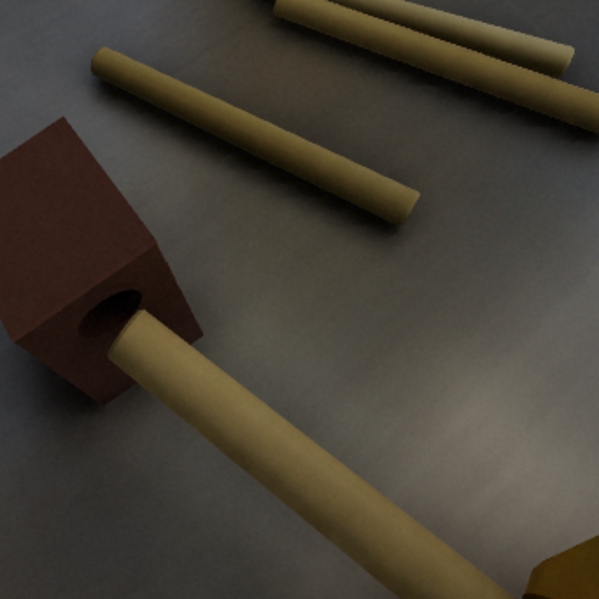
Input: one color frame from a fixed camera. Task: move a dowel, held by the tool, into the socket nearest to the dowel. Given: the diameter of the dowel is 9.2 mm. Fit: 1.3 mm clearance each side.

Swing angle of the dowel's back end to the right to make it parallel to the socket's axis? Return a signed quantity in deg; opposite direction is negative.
-20
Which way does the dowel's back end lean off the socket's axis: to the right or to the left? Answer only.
Right
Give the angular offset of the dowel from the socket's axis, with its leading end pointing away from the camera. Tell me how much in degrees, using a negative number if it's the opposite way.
-16
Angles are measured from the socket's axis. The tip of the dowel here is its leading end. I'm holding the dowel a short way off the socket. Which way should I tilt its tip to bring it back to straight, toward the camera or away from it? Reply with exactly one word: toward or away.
away
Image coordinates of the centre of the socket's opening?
(110, 314)
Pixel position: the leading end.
(123, 331)
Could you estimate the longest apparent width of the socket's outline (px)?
74 px
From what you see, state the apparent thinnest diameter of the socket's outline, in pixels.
30 px
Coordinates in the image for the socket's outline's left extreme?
(78, 335)
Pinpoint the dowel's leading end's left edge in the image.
(105, 356)
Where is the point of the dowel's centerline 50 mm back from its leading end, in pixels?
(434, 580)
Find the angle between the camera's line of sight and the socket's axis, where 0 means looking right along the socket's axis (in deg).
67°
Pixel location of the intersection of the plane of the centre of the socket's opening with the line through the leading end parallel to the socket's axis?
(112, 312)
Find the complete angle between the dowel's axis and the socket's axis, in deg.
25°
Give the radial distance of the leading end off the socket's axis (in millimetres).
0.3 mm
